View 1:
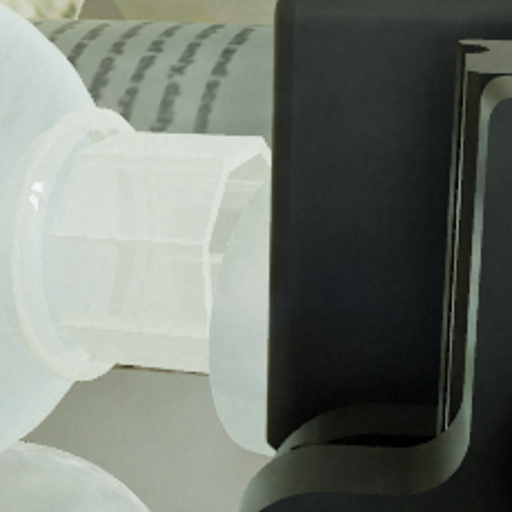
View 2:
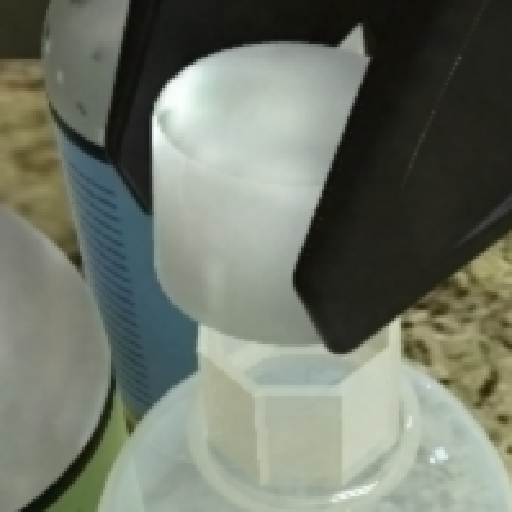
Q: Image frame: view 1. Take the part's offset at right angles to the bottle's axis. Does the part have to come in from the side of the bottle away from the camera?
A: No
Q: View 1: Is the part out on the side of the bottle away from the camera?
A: No
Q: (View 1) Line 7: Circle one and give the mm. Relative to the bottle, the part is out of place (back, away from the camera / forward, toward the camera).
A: Forward, toward the camera, 0.6 mm
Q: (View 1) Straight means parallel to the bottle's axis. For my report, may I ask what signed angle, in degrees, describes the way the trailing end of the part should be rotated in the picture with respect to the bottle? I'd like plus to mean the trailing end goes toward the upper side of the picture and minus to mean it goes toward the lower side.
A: +6.2°
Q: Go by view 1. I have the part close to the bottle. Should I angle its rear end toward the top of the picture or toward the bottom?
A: Top
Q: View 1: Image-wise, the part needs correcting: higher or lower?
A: Higher
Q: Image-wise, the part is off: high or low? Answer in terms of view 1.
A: Low
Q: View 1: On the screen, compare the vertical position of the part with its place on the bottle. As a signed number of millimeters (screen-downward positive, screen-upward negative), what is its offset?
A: +4.4 mm
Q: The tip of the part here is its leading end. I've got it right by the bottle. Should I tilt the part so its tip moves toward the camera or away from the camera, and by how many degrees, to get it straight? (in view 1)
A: Tip toward the camera, 6.6°
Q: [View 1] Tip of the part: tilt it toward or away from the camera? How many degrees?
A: Toward, 6.6°
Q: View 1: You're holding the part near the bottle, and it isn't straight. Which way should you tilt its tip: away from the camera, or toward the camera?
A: toward
